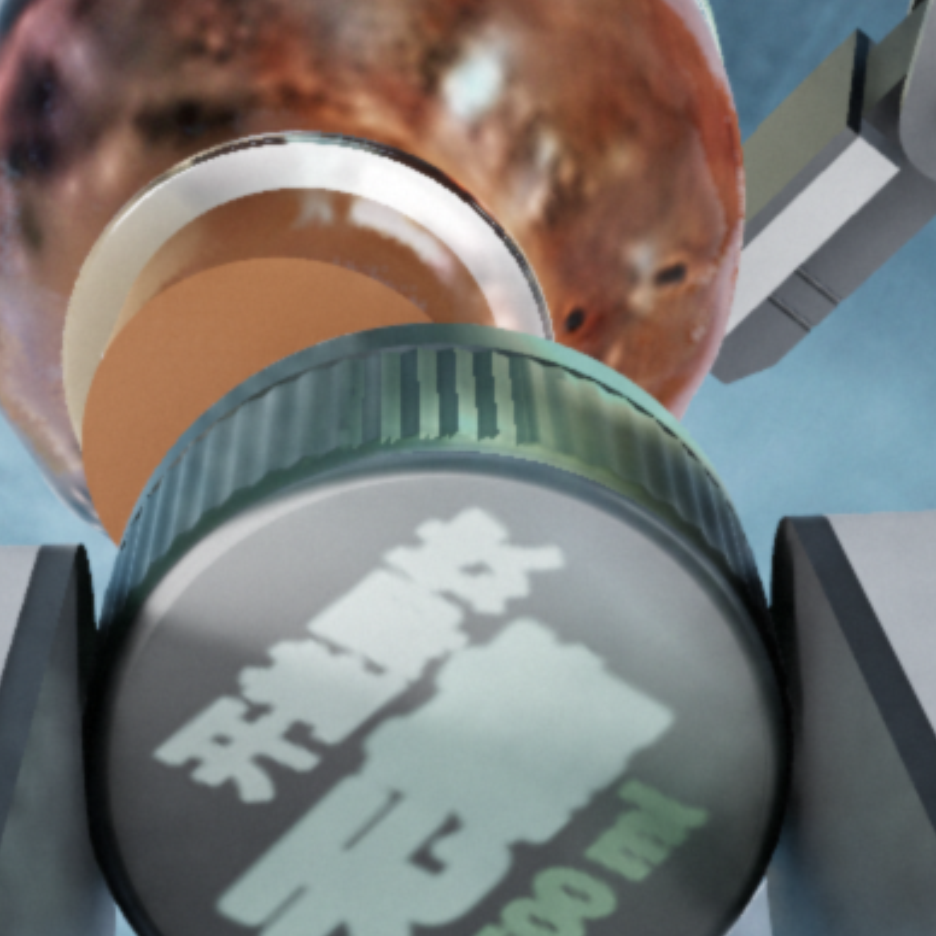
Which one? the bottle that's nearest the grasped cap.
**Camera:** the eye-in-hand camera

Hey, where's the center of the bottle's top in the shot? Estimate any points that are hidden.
(285, 452)
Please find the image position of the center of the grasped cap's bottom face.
(433, 626)
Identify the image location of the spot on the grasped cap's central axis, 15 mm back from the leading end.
(448, 777)
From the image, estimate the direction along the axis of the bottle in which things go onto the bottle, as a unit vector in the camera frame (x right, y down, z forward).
[0.01, -0.36, 0.93]
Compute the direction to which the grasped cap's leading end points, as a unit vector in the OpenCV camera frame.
[-0.05, -0.34, 0.94]
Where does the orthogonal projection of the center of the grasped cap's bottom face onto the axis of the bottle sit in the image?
(229, 730)
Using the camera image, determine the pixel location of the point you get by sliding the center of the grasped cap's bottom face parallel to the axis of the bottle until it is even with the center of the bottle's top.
(447, 366)
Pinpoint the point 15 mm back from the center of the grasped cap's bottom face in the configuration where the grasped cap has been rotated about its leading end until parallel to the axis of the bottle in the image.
(425, 782)
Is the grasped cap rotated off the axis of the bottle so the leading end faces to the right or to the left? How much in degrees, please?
left, 4 deg
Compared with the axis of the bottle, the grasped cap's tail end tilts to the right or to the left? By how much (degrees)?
right, 4 deg
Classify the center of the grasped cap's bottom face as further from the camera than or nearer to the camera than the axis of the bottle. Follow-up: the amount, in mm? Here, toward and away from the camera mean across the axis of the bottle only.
nearer, 6.9 mm
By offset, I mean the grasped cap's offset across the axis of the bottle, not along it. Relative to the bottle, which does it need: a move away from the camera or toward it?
away
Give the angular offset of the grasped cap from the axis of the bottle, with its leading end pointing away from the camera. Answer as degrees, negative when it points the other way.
1
